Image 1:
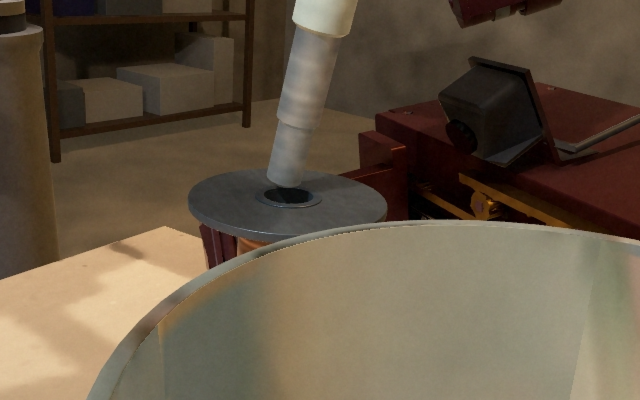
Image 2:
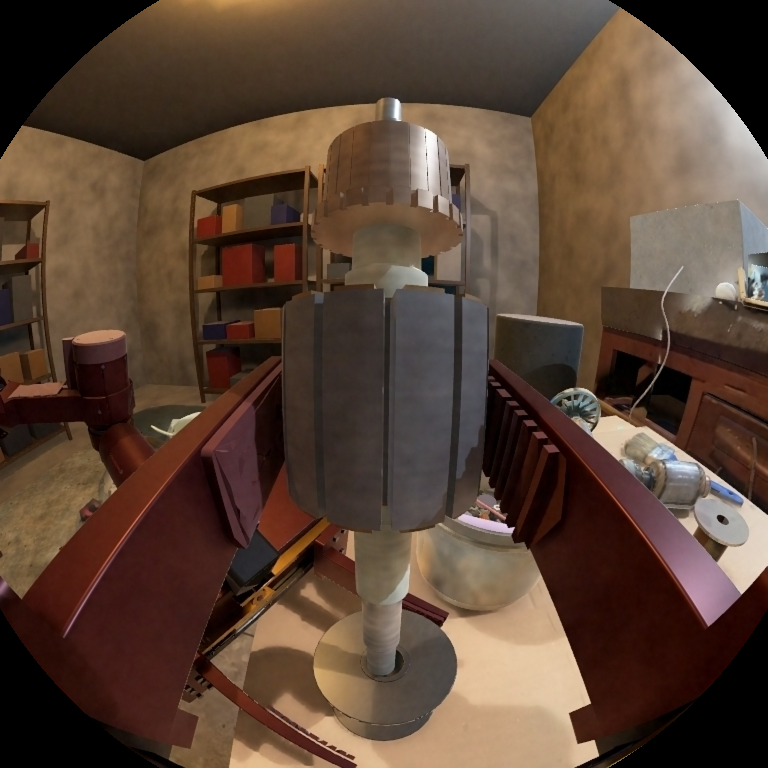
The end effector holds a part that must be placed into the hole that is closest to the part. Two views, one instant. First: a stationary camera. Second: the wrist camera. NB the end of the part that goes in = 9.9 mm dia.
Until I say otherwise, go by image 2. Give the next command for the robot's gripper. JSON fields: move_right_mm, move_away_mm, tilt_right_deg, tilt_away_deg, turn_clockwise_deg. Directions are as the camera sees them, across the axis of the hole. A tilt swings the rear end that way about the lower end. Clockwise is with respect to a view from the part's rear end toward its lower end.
{"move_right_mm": 1.5, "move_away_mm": 3.5, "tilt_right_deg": 0, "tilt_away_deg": -12, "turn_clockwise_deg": 0}
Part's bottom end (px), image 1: (283, 181)
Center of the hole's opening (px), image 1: (288, 195)
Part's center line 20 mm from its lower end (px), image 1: (299, 116)
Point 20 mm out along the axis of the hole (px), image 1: (292, 125)
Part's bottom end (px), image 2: (381, 666)
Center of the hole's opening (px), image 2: (385, 661)
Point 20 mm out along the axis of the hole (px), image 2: (386, 642)
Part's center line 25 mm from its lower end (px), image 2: (381, 628)
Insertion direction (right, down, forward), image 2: [-0.01, 0.96, 0.30]
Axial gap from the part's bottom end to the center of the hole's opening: 3 mm
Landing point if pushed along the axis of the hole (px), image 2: (380, 668)
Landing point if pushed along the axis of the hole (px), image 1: (282, 191)
